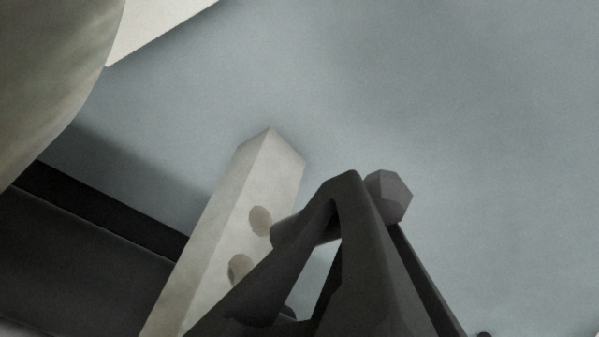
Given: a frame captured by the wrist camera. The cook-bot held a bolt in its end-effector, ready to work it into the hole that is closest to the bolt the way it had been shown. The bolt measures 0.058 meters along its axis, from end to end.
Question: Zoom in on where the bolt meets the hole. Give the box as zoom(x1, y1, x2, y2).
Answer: zoom(130, 67, 400, 337)
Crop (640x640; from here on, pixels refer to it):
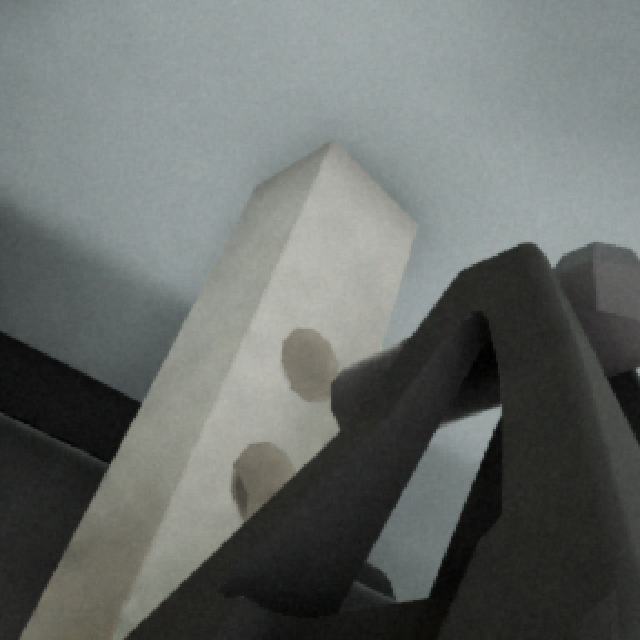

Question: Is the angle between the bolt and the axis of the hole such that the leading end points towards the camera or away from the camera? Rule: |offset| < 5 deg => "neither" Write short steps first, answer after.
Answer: Leading end at (361, 409)
50 mm back along its center line: (609, 307)
If it were straight, that would be at (610, 328)
The difference has a component of 7.6 px away from the camera
At about 2.92 px/mm, that's 7.6 / 2.92 = 2.6 mm
Its tail end leans asin(2.6 / 50) = 3° that way, so its leading end points towards the camera
=> neither

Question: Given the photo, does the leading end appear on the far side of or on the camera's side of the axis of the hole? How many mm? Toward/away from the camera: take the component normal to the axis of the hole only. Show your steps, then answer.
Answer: Leading end at (361, 409), hole at (266, 486)
Gap along the axis ≈ 31.2 mm
Pushed straight in, it lands at (250, 445)
Its miss has a component of 5.7 px towards the camera
Scale that way ≈ 3.93 px/mm
Offset = 5.7 / 3.93 = 1.5 mm
=> 1.5 mm to the camera's side

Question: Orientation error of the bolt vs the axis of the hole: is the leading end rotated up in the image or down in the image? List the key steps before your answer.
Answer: Leading end at (361, 409)
50 mm back along its center line: (609, 307)
If it were straight, that would be at (610, 328)
The difference has a component of 20.7 px up in the image
At about 6.99 px/mm, that's 20.7 / 6.99 = 3.0 mm
Its tail end leans asin(3.0 / 50) = 3° that way, so its leading end points down in the image
=> down

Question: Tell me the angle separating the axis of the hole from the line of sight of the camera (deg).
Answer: 41

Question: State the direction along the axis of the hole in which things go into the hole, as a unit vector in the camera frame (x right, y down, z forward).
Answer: [-0.74, 0.35, 0.58]

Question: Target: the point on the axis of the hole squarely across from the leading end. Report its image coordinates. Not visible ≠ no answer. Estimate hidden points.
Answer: (380, 454)
